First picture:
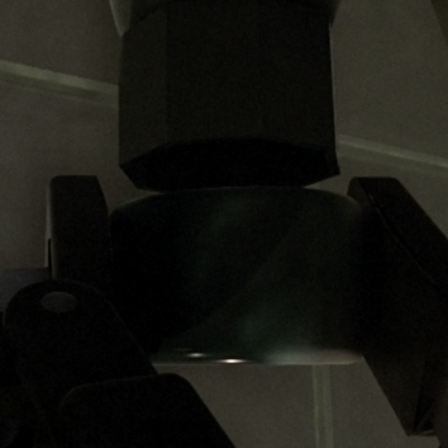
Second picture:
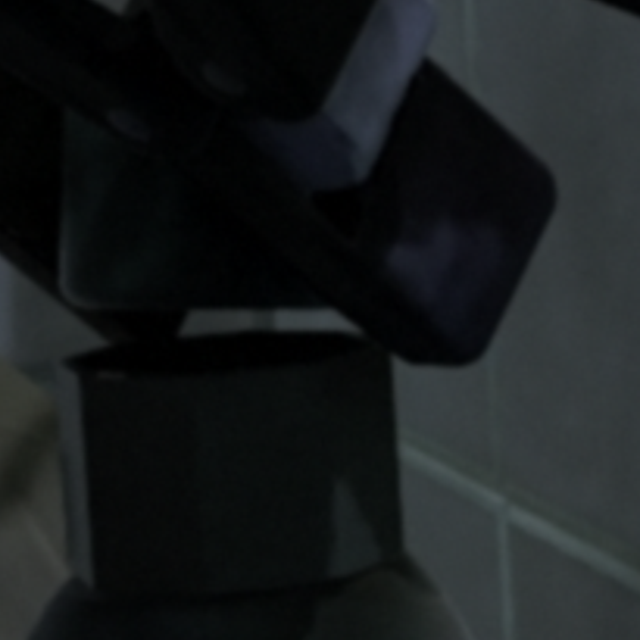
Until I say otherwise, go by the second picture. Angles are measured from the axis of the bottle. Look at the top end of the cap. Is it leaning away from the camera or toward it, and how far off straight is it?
Away from the camera, 6 degrees
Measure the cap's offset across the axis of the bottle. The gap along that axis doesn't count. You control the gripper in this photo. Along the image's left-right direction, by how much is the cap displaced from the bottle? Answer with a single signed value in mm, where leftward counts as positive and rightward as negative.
-3.5 mm
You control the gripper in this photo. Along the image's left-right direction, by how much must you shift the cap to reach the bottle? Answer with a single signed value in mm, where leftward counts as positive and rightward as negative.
+3.5 mm
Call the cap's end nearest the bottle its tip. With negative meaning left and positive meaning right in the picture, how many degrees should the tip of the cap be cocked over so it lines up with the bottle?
5°
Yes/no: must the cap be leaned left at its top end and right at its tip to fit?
yes
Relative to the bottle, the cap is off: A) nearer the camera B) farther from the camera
B
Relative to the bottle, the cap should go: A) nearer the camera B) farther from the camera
A
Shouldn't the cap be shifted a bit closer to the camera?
Yes
